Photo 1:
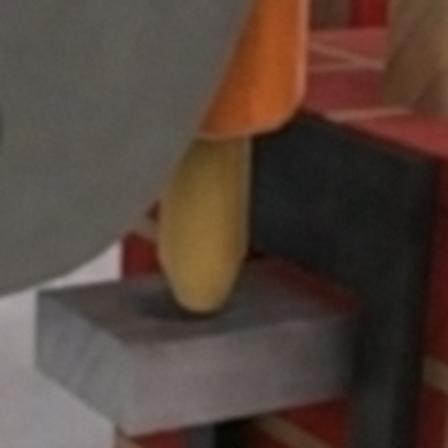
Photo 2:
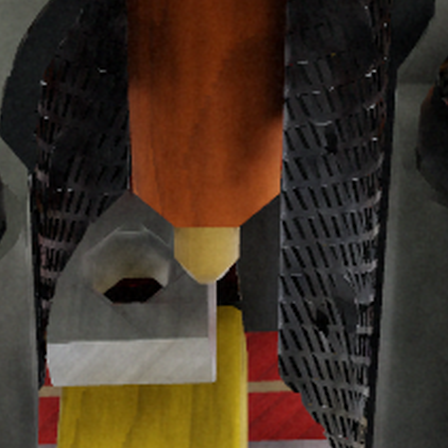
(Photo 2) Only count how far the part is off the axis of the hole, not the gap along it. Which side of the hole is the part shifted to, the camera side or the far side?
The camera side, 4.2 mm.
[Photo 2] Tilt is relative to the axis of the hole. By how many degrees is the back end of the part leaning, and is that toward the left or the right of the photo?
4°, toward the right.
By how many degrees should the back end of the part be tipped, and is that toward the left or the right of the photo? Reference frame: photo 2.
4°, toward the left.
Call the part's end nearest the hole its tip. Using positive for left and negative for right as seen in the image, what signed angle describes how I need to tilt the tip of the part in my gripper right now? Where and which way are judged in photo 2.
-4°
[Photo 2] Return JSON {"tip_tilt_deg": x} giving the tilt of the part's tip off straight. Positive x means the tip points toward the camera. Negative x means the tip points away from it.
{"tip_tilt_deg": -5}
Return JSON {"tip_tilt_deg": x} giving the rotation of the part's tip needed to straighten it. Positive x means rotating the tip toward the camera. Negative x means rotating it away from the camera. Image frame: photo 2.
{"tip_tilt_deg": 5}
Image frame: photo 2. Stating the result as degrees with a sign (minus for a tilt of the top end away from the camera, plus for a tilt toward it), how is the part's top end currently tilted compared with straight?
+5°
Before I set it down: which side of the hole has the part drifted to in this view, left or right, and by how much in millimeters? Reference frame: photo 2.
Right, 7.3 millimeters
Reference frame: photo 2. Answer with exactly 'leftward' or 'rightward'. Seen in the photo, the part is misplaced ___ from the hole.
rightward
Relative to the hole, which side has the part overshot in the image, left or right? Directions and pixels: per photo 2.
Right
